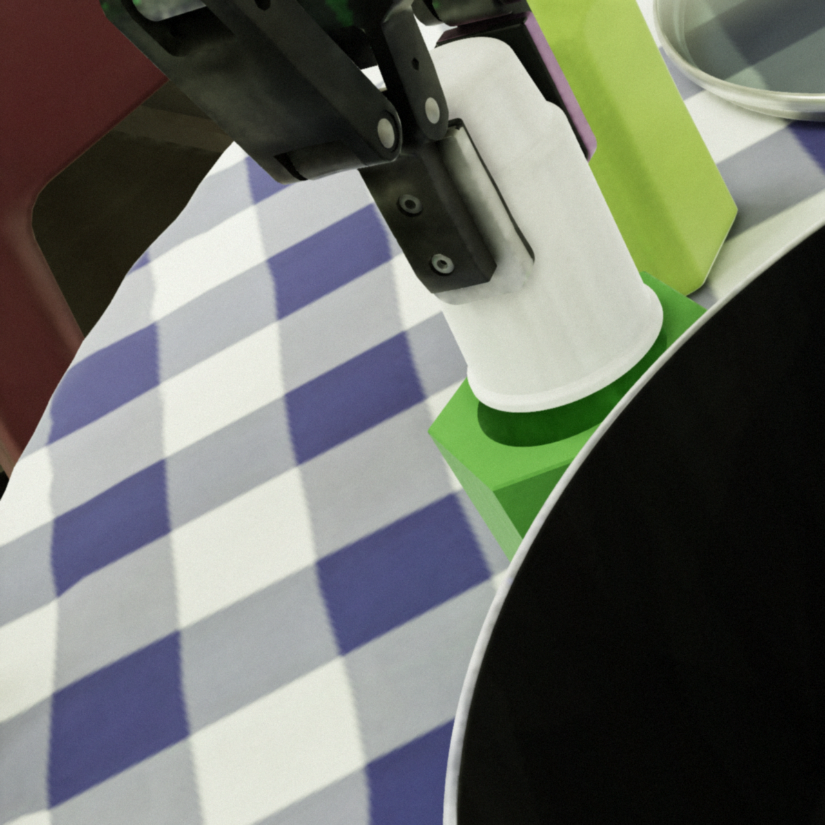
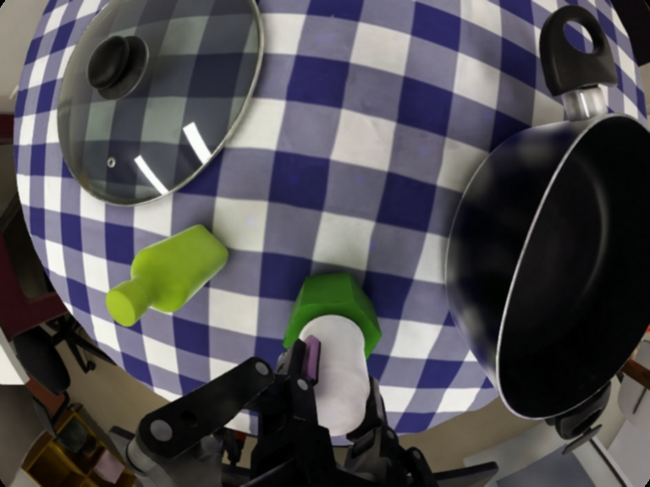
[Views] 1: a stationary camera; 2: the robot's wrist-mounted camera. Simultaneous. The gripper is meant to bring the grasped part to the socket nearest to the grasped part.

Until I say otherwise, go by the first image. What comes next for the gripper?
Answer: Tilt the grasped part's back end 4° left, pivoting on its leading end. Move the grasped part 2.1 mm left and 0.7 mm toward the camera. Then guide it straight in.
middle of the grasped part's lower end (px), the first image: (566, 347)
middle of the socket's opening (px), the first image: (570, 374)
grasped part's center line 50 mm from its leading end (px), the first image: (475, 154)
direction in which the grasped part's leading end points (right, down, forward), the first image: [0.40, 0.77, 0.50]
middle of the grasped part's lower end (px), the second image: (331, 344)
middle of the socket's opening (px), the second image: (331, 341)
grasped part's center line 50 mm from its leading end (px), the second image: (331, 392)
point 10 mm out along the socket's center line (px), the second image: (331, 349)
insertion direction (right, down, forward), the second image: [0.02, -0.25, 0.97]
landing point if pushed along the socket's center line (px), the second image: (331, 339)
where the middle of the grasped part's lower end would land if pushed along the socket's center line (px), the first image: (578, 368)
